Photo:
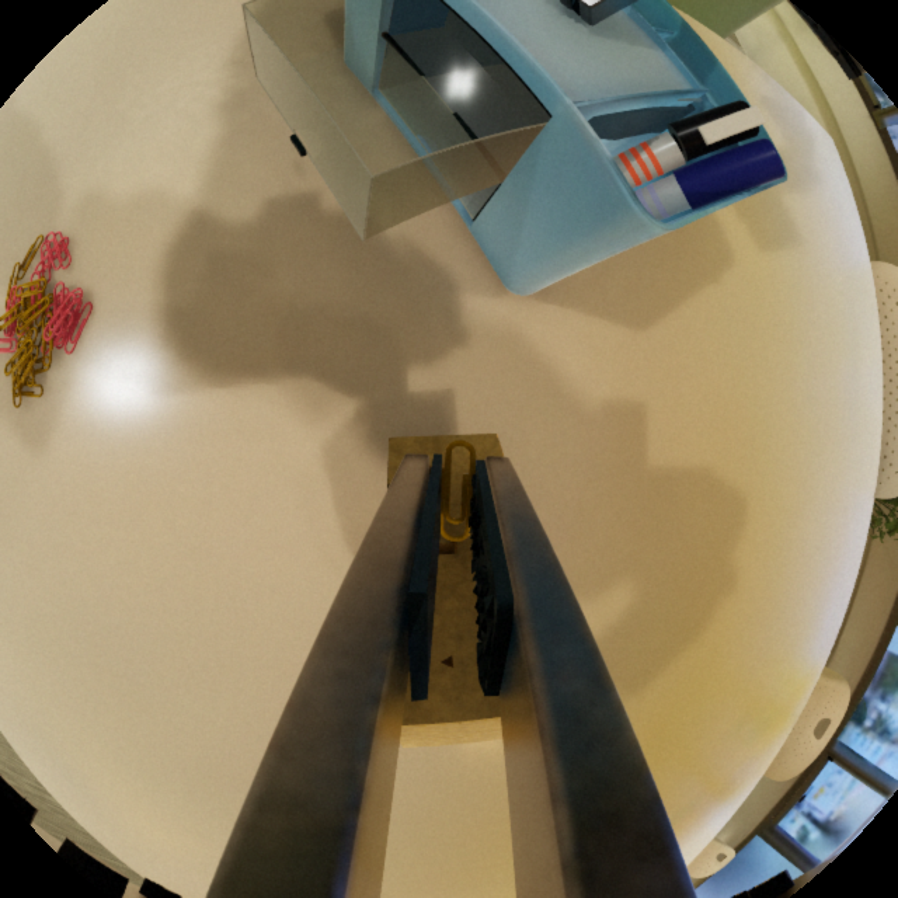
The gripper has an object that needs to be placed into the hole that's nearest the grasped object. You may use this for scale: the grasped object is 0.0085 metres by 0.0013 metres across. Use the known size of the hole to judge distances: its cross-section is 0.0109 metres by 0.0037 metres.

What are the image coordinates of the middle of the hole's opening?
[437, 549]
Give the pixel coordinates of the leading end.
[453, 541]
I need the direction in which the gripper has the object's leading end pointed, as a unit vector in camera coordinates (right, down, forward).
[-0.02, 0.88, 0.47]
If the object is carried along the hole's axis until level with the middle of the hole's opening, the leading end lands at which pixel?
[453, 547]
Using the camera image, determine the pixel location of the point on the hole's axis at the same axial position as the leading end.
[437, 543]
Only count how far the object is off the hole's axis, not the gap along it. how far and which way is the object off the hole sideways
4.3 mm right
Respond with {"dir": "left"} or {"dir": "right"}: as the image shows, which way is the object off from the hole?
{"dir": "right"}
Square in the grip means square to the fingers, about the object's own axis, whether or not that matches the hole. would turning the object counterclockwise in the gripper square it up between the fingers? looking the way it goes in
yes
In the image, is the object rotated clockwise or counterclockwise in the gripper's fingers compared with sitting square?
clockwise
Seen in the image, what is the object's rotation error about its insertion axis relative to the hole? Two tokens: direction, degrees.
clockwise 16
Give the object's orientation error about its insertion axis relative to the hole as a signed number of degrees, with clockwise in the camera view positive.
16°
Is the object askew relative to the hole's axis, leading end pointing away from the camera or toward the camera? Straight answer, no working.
toward
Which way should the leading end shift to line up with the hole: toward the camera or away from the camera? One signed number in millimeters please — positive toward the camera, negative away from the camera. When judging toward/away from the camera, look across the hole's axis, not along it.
0.8
